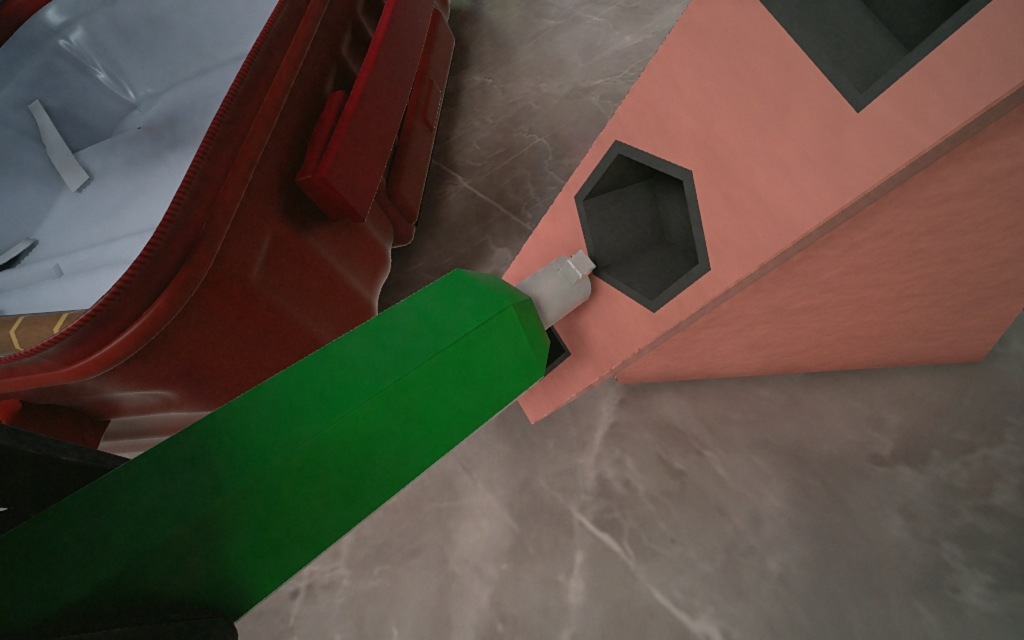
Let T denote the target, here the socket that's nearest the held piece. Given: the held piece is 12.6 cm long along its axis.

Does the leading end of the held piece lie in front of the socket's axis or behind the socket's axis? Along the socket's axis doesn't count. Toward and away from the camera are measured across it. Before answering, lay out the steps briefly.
Leading end at [572, 278], socket at [635, 229]
Gap along the axis ≈ 6.0 mm
Pushed straight in, it lands at [590, 270]
Its miss has a component of 57.1 px away from the viewer
Scale that way ≈ 3.13 px/mm
Offset = 57.1 / 3.13 = 18.2 mm
Answer: Behind

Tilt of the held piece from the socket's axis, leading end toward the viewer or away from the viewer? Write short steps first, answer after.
If it were straight, the held piece would be seen about 51° from end-on
It's seen about 54° from end-on
Its rear end leans 54 - 51 = 3° away from the viewer, so its leading end points toward the viewer
Answer: Toward

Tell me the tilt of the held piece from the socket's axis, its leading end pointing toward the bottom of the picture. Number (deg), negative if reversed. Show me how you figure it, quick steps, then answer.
Leading end at [572, 278]
50 mm back along its center line: [396, 400]
If it were straight, that would be at [378, 361]
The difference has a component of 42.9 px toward the bottom of the picture
At about 5.3 px/mm, that's 42.9 / 5.3 = 8.1 mm
Its rear end leans asin(8.1 / 50) = 9° that way, so its leading end points toward the top of the picture
Answer: -9

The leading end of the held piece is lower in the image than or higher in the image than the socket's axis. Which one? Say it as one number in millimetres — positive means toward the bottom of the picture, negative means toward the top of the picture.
4.6

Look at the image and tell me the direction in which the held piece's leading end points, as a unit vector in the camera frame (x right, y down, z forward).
[0.72, -0.50, 0.48]
